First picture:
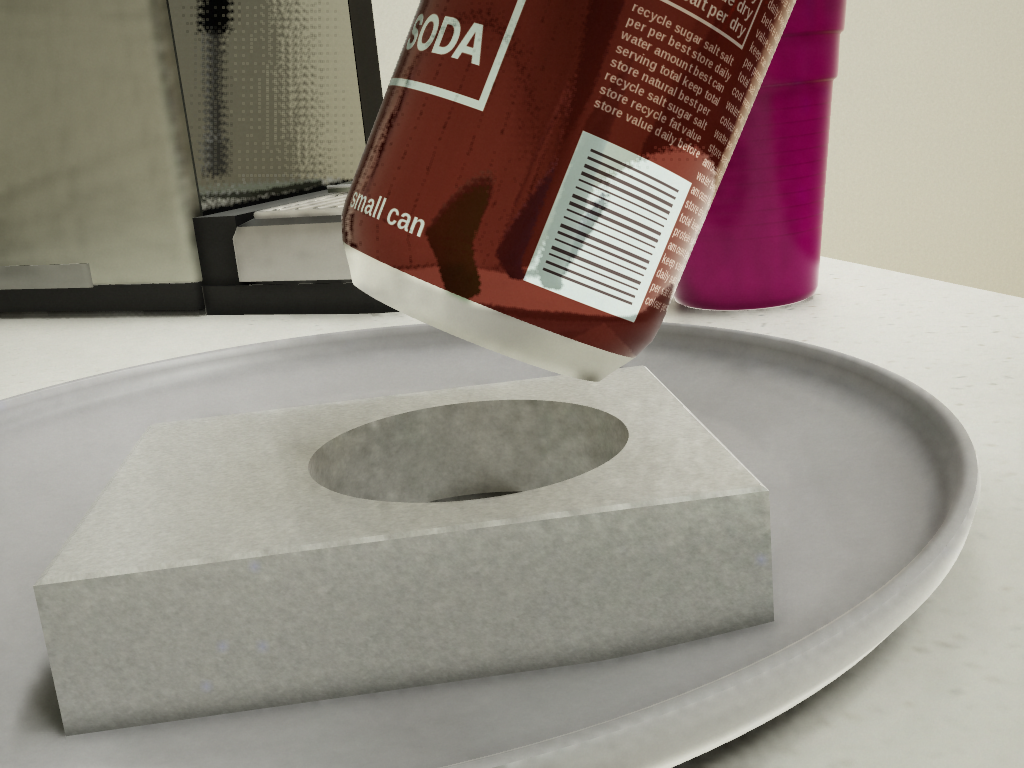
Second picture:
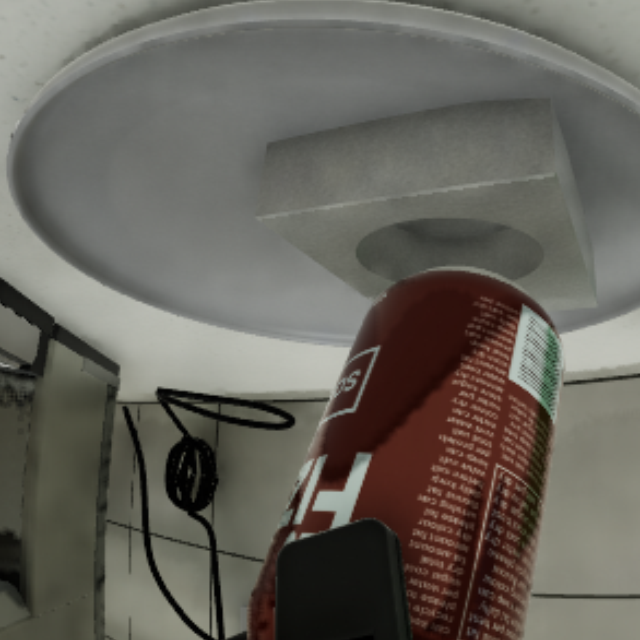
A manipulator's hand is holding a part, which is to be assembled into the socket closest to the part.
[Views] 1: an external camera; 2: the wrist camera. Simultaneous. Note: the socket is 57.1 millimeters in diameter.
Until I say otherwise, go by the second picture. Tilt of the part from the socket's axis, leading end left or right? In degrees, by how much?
12° right

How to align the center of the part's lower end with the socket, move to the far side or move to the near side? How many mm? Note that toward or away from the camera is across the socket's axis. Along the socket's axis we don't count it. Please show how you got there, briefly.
The second picture: leading end at (470, 323), socket at (449, 258)
The first picture: leading end at (476, 332), socket at (468, 444)
Let g be the gap along the axis, d the offset away from the second picture's camera, and s the offset to the right in the second picture
s ≈ 6.2 mm
In the second picture it looks 18.2 mm out along the axis: 0.93 g + 0.37 d - 0.01 s = 18.2
In the first picture it looks 3.4 mm across the axis (right is positive): -0.97 d - 0.26 s = 3.4
Solving: g = 21.7 mm, d = -5.2 mm
Answer: 5.2 mm to the far side

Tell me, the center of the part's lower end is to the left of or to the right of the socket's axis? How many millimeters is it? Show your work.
Leading end at (470, 323), socket at (449, 258)
Gap along the axis ≈ 21.8 mm
Pushed straight in, it lands at (470, 252)
Its miss has a component of 20.6 px right
Scale that way ≈ 3.34 px/mm
Offset = 20.6 / 3.34 = 6.2 mm
Answer: 6.2 mm right

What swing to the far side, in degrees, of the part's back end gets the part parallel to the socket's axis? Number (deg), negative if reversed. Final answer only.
+26
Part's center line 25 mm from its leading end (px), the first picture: (532, 191)
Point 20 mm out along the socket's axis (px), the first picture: (456, 335)
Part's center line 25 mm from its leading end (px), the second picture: (450, 394)
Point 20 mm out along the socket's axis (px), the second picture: (448, 322)
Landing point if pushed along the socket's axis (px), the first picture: (489, 454)
